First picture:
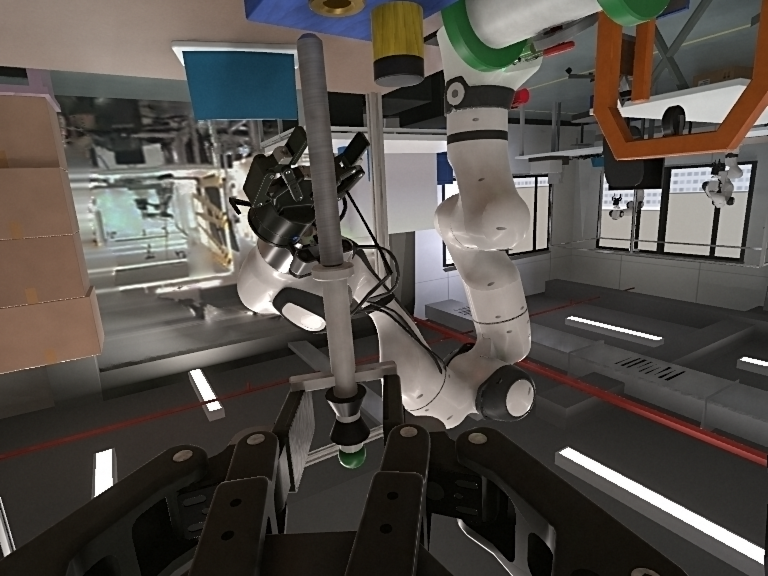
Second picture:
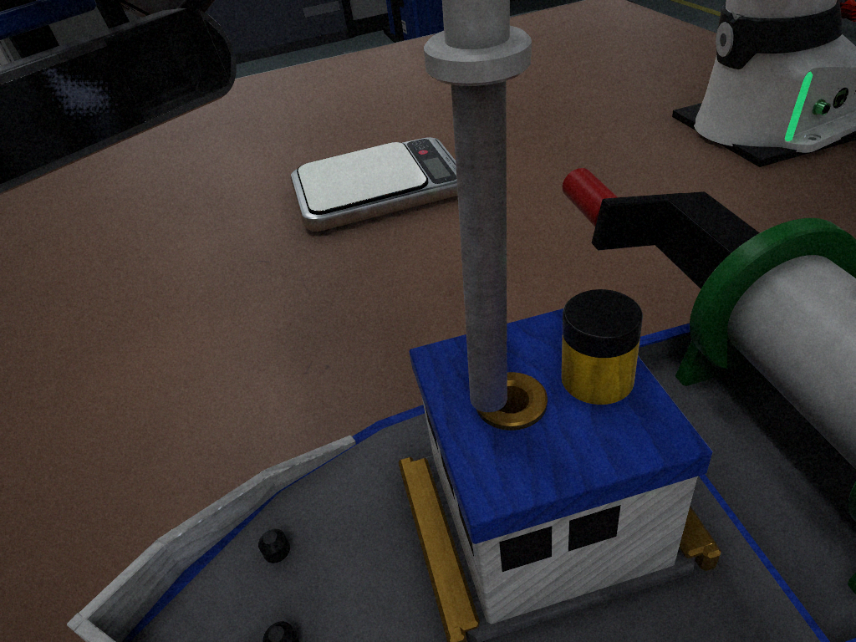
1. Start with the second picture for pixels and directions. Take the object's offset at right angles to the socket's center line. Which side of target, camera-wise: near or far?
Near.

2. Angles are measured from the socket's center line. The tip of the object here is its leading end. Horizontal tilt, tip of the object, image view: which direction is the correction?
Right

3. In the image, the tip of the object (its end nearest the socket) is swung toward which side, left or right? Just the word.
left

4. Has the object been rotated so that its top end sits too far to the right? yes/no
yes

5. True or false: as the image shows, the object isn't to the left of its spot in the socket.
False
